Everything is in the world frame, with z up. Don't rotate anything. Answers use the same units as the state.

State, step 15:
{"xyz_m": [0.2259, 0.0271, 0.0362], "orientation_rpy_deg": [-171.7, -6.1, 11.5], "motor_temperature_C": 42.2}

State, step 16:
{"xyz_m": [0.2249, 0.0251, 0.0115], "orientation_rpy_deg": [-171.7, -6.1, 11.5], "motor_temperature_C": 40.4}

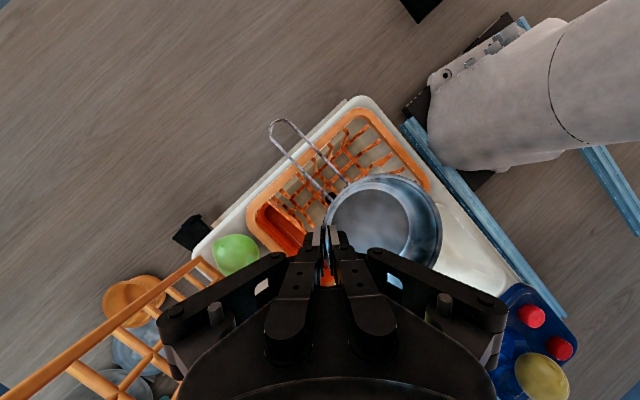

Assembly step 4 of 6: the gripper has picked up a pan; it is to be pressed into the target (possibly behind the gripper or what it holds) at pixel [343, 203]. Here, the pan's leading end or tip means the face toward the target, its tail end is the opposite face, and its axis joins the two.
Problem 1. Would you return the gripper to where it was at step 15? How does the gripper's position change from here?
[0.0010, 0.0020, 0.0247]
